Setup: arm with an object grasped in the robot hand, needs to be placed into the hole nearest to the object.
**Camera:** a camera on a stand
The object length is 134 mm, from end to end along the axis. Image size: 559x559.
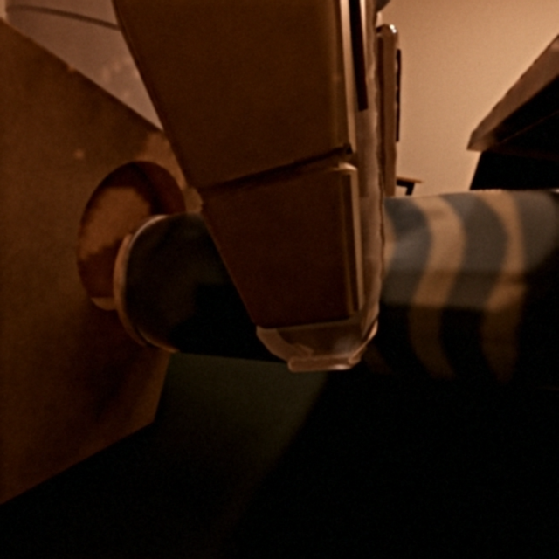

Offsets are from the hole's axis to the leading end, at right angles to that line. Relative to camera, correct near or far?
Near

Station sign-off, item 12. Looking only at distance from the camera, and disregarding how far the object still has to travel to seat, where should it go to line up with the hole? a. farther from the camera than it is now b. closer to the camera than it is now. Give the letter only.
b

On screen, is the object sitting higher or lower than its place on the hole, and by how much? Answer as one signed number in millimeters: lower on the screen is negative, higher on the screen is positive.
-12.9 mm

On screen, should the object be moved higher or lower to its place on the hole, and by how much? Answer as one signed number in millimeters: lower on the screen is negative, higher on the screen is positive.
+12.9 mm

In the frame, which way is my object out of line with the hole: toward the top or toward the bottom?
bottom

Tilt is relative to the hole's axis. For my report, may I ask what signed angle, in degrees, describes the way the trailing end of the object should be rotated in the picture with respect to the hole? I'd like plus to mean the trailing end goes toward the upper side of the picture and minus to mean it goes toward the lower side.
-14°

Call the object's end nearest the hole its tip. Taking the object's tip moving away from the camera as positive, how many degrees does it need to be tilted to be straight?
-5°
